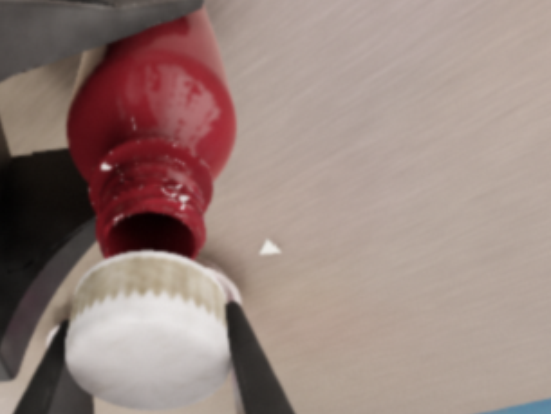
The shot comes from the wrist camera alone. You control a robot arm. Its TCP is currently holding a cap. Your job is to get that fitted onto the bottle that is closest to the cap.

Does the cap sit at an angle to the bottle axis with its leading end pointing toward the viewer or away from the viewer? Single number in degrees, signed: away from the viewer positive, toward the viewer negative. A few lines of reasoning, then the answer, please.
If it were straight, the cap would be seen about 54° from end-on
It's seen about 49° from end-on
Its rear end leans 54 - 49 = 5° toward the viewer, so its leading end points away from the viewer
Answer: +5
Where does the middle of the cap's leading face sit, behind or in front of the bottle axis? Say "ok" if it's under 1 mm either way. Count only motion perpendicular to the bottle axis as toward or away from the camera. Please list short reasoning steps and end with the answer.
Leading end at [149, 306], bottle at [149, 246]
Gap along the axis ≈ 19.5 mm
Pushed straight on, it lands at [149, 238]
Its miss has a component of 8.4 px toward the viewer
Scale that way ≈ 3.01 px/mm
Offset = 8.4 / 3.01 = 2.8 mm
Answer: in front
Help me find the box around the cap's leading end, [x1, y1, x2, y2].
[74, 249, 226, 351]
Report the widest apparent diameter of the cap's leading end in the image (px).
152 px
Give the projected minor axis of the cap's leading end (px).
100 px
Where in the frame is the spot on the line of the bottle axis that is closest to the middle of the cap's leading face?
[149, 314]
